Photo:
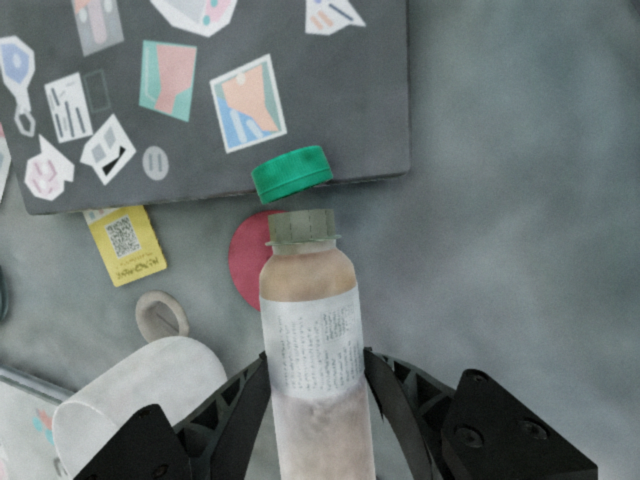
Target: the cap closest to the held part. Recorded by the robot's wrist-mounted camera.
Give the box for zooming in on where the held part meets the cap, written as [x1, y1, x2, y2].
[180, 120, 480, 420]
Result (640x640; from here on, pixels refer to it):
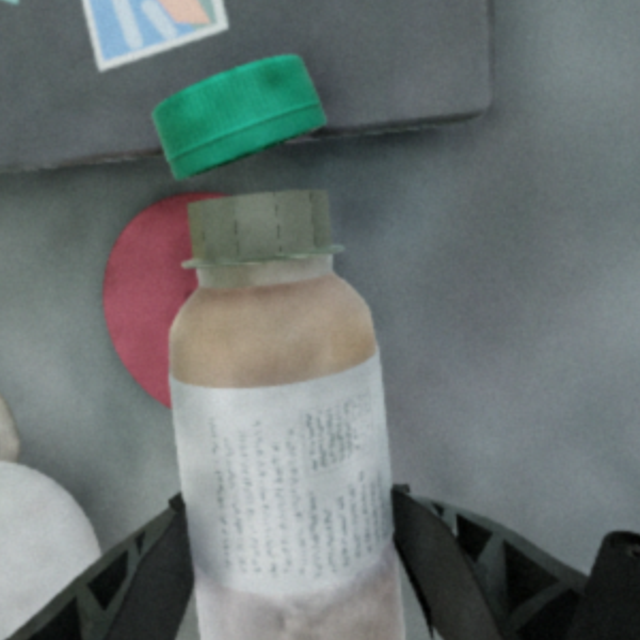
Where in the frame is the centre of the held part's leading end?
(258, 197)
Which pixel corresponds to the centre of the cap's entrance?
(252, 152)
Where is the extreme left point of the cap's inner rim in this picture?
(189, 177)
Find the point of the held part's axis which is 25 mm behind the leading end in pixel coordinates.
(268, 295)
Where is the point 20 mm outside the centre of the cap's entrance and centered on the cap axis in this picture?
(280, 226)
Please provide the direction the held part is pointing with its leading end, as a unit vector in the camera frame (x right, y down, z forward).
[-0.10, -0.99, -0.07]
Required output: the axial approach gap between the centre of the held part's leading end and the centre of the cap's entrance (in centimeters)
1.08
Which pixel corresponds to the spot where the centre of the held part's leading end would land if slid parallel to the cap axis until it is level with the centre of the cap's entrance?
(242, 156)
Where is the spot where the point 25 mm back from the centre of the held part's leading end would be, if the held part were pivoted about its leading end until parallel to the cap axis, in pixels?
(293, 287)
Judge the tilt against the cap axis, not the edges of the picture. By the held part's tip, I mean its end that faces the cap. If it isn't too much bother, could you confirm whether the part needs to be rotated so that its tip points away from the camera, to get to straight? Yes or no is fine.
No
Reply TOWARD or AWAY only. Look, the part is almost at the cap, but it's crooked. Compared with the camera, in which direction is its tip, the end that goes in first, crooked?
AWAY
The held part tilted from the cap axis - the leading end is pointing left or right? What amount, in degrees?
15.3 degrees right
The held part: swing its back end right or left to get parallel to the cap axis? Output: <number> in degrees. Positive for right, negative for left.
15.3
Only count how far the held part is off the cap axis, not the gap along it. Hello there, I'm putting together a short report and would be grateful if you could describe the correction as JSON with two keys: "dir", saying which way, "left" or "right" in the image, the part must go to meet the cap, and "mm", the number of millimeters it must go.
{"dir": "right", "mm": 2.7}
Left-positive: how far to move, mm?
-2.7 mm
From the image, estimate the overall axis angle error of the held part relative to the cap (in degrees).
16.7
